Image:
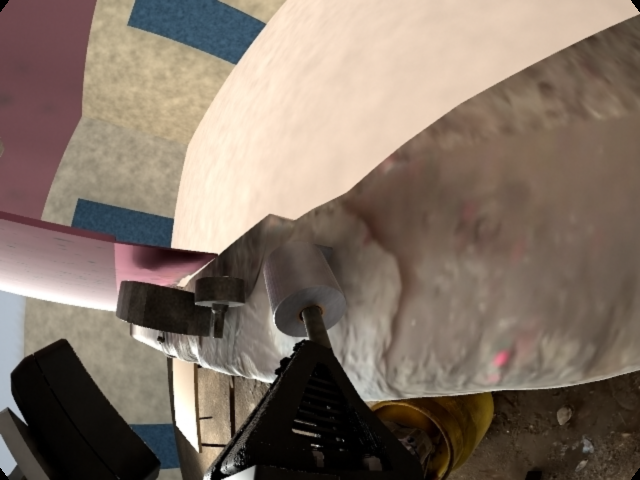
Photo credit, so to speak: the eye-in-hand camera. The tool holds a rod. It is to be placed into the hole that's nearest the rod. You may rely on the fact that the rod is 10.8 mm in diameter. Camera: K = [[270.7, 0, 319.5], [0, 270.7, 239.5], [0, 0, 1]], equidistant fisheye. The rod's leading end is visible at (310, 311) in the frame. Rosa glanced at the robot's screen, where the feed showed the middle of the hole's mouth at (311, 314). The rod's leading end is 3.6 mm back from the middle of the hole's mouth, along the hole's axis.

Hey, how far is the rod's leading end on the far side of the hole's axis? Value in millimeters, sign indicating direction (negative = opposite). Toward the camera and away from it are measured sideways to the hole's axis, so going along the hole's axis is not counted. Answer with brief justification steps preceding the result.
Leading end at (310, 311), hole at (311, 314)
Gap along the axis ≈ 3.6 mm
Pushed straight in, it lands at (309, 307)
Its miss has a component of 7.2 px closer to the camera
Scale that way ≈ 1.05 px/mm
Offset = 7.2 / 1.05 = 6.9 mm
Final answer: -6.9
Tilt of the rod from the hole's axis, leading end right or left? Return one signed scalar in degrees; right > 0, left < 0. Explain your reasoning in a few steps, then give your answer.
Leading end at (310, 311)
20 mm back along its center line: (318, 338)
If it were straight, that would be at (320, 337)
The difference has a component of 2.1 px left
At about 1.82 px/mm, that's 2.1 / 1.82 = 1.2 mm
Its rear end leans asin(1.2 / 20) = 3° that way, so its leading end points right
Final answer: 3
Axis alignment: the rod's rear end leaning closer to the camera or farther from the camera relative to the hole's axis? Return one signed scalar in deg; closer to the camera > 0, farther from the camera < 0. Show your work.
Leading end at (310, 311)
20 mm back along its center line: (318, 338)
If it were straight, that would be at (320, 337)
The difference has a component of 0.6 px farther from the camera
At about 1.01 px/mm, that's 0.6 / 1.01 = 0.6 mm
Its rear end leans asin(0.6 / 20) = 2° that way, so its leading end points closer to the camera
Final answer: -2
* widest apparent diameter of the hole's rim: 24 px
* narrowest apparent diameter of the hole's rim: 15 px
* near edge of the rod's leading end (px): (308, 305)
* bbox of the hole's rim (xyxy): [299, 305, 322, 322]
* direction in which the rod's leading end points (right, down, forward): [-0.23, -0.56, 0.79]
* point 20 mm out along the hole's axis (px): (320, 338)
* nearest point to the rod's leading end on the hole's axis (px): (312, 318)
